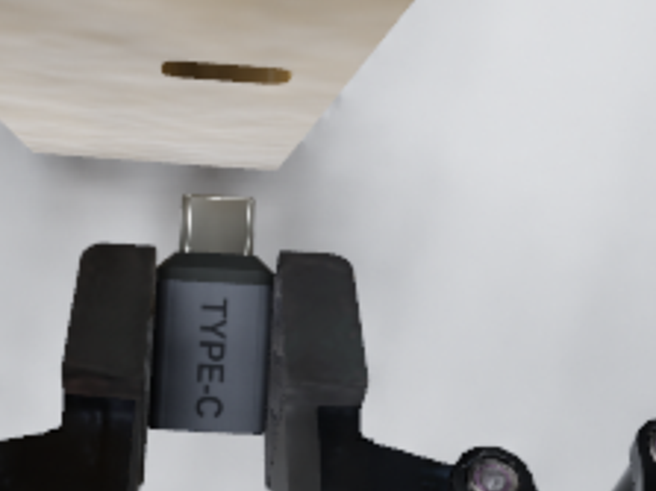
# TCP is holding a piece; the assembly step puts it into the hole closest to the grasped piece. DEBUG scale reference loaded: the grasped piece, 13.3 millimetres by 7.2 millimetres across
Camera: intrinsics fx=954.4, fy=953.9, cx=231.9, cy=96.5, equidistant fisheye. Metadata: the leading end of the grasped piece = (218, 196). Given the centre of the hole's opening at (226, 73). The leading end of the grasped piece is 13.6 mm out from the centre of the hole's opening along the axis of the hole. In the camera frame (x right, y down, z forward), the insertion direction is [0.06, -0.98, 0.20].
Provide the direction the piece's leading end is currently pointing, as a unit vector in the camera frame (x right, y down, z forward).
[0.05, -0.97, 0.25]
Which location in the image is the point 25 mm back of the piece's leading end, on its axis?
(207, 421)
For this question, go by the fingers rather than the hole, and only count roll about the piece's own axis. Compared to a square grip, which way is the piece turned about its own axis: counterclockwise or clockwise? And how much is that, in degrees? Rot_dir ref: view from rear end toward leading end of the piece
0 deg
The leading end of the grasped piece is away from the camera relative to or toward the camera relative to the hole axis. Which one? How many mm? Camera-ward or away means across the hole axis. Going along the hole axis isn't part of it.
away, 2.2 mm
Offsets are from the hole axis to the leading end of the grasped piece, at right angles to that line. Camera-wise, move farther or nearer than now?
Nearer
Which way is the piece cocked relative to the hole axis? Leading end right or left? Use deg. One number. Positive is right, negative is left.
-1
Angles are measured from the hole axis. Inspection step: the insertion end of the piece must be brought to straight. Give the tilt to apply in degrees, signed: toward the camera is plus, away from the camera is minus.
3°
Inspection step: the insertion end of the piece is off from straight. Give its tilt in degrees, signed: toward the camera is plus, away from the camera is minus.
-3°
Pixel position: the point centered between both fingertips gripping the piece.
(212, 311)
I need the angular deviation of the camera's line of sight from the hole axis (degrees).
77 deg
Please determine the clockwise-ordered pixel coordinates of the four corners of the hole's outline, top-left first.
(160, 59), (295, 69), (286, 86), (161, 76)
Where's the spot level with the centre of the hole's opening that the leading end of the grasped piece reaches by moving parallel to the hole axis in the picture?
(226, 77)
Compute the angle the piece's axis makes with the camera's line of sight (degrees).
82 deg
